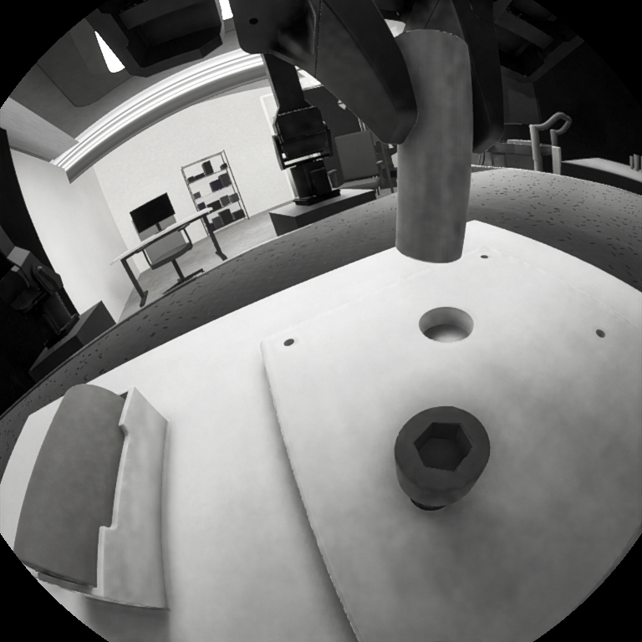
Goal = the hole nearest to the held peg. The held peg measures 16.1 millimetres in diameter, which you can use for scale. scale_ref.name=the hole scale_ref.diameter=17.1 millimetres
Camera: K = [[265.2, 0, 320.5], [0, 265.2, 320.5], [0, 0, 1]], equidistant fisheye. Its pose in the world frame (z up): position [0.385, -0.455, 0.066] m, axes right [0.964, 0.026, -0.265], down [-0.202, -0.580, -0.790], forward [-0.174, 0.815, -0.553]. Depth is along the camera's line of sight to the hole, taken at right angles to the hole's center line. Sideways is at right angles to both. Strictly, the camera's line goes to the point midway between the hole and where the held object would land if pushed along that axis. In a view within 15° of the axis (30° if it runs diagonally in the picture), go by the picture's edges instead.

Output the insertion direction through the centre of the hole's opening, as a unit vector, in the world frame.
[0.00, 0.00, -1.00]
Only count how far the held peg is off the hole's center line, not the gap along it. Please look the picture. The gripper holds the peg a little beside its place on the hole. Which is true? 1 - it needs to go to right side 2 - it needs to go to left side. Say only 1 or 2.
1
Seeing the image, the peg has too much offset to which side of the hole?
The left
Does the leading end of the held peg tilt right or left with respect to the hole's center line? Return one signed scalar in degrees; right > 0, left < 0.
-11
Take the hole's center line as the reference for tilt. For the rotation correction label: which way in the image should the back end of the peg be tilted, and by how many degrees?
Left, 11°
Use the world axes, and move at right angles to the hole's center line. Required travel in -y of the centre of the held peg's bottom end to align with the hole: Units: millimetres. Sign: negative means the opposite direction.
-3.6
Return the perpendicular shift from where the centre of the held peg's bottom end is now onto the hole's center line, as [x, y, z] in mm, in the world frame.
[5.7, 3.6, 0.0]
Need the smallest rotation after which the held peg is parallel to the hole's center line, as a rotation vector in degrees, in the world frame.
[0, -11, 0]
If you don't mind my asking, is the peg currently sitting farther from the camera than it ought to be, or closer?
closer
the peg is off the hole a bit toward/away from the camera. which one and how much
toward, 5.3 mm
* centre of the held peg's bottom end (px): (428, 250)
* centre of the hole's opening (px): (446, 322)
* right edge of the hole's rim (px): (474, 323)
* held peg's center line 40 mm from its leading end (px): (432, 79)
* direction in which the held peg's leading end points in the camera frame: [0.07, 0.81, 0.58]
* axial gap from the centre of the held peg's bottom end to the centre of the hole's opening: 25.8 mm
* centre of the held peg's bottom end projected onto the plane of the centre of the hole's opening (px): (432, 334)
